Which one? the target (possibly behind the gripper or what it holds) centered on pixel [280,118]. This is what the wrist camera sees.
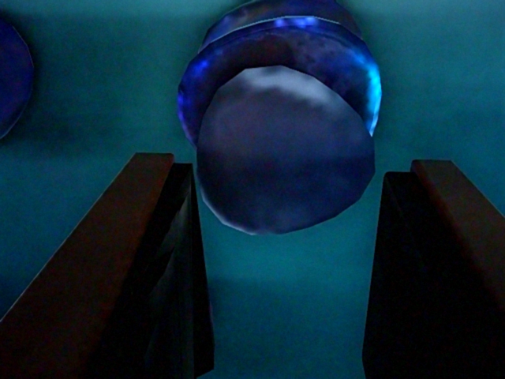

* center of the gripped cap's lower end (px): (280, 154)
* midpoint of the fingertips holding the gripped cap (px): (287, 267)
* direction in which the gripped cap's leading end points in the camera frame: [0.03, -0.43, 0.90]
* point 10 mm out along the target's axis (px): (279, 151)
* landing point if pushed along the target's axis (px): (281, 146)
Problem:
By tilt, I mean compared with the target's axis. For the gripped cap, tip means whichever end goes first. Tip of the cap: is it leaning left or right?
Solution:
Left.
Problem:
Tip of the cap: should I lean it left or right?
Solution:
Right.
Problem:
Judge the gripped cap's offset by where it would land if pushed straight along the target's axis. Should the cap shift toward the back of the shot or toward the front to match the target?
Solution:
Toward the front
